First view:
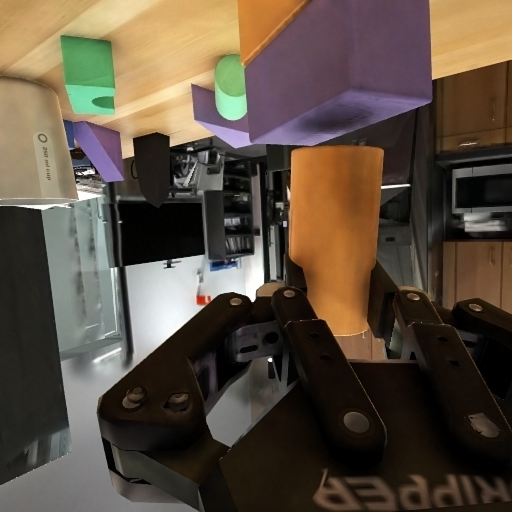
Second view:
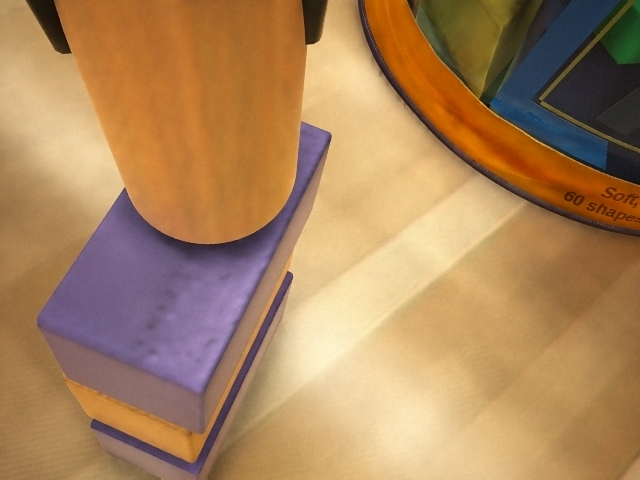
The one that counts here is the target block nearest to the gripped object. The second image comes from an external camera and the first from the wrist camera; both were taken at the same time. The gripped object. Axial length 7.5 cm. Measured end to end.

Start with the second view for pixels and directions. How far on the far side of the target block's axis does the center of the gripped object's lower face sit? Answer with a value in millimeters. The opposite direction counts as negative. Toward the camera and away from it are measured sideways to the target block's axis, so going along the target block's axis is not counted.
+5.5
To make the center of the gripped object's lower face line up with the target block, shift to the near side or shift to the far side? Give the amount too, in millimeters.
Near side, 5.5 mm
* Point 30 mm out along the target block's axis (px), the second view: (198, 133)
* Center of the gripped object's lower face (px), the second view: (211, 166)
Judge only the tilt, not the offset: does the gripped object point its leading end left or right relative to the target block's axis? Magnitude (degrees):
Right, 4.2 degrees
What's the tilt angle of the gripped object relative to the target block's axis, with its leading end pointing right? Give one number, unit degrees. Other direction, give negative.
+4.2
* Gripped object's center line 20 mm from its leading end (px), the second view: (204, 114)
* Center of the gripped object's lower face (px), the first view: (336, 150)
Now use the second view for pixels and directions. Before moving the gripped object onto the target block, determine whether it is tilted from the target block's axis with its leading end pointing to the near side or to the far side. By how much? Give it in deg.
Far side, 4.9 degrees
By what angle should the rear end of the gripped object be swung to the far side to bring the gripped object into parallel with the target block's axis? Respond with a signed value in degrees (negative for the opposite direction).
+4.9
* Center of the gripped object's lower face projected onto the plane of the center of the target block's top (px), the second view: (211, 194)
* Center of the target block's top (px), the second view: (200, 214)
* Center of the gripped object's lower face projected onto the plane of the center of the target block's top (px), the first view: (335, 122)
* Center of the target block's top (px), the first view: (326, 126)
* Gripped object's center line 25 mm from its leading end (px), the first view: (333, 209)
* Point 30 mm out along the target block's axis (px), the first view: (329, 196)
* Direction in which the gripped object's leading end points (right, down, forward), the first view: [0.01, -0.98, -0.18]
